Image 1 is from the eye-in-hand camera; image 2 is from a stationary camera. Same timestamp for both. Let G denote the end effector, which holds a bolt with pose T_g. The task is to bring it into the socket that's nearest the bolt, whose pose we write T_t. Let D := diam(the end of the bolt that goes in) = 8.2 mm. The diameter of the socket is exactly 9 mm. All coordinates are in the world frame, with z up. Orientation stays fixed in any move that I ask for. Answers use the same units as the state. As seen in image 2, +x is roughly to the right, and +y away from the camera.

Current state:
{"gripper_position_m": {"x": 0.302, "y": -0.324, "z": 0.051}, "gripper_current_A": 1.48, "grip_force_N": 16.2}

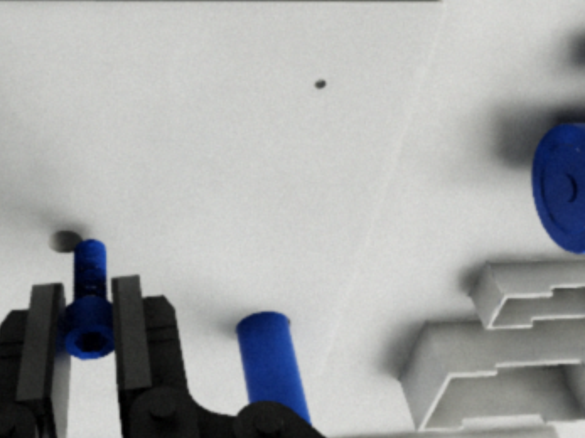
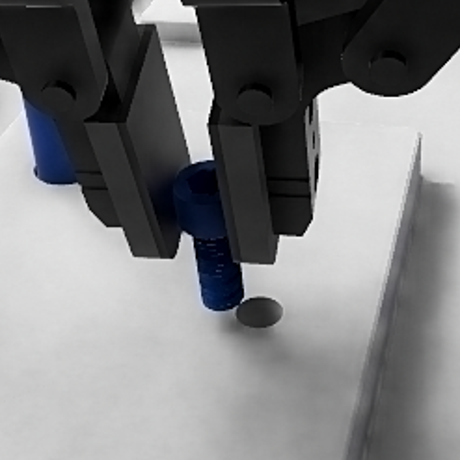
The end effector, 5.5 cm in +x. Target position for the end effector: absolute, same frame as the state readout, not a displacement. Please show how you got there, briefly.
Now at {"x": 0.302, "y": -0.324, "z": 0.051}
Move by {"x": 0.055, "y": 0.000, "z": 0.000}
x: 0.302 + 0.055 = 0.357
y: -0.324 + 0.000 = -0.324
z: 0.051 + 0.000 = 0.051
Answer: {"x": 0.357, "y": -0.324, "z": 0.051}
